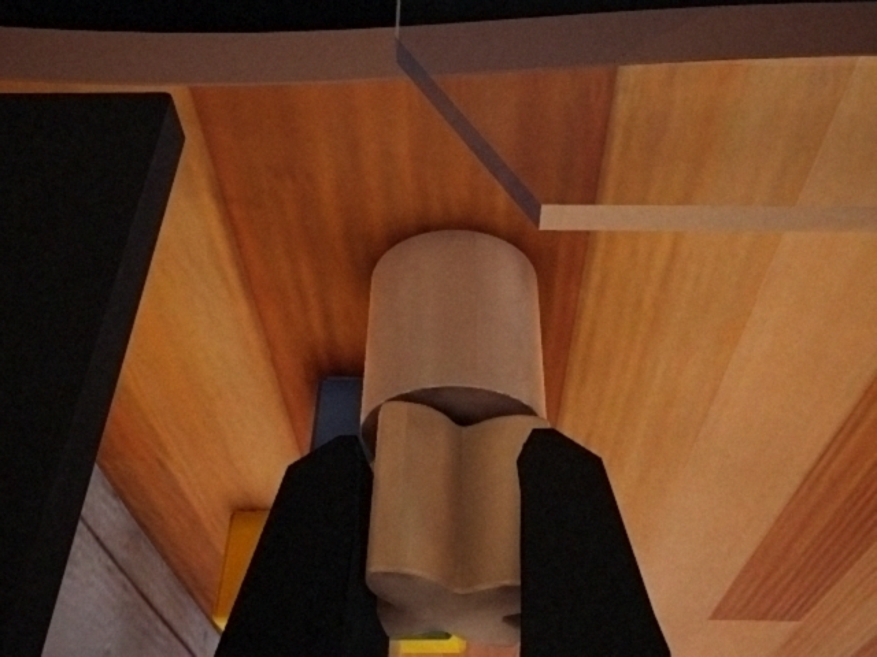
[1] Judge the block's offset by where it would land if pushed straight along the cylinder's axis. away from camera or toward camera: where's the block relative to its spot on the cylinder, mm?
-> toward camera, 0.8 mm

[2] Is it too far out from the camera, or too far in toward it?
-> Too far in toward the camera, 0.8 mm.
